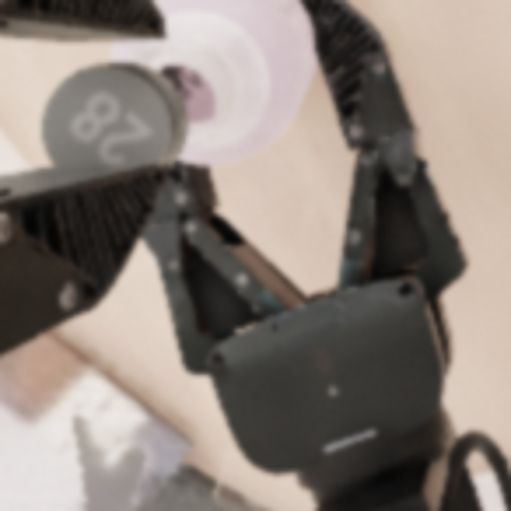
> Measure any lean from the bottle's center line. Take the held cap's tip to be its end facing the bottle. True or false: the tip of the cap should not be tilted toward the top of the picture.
False
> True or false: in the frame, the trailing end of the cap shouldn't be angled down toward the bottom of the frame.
False
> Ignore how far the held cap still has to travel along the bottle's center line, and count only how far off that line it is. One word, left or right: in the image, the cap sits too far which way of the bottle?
left
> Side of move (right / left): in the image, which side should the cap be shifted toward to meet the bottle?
Right
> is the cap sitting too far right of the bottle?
no
